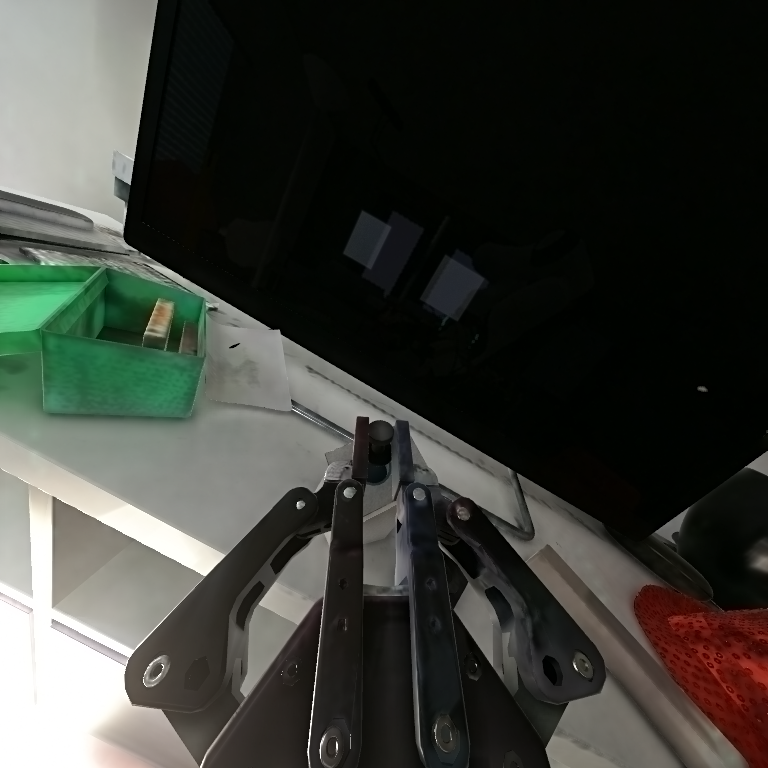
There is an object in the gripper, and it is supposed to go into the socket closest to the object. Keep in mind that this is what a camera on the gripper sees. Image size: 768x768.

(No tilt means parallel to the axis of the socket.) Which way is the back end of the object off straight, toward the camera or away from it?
Away from the camera, by 17°.
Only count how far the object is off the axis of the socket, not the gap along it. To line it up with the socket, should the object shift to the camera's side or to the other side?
the camera's side
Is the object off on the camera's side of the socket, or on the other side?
the other side
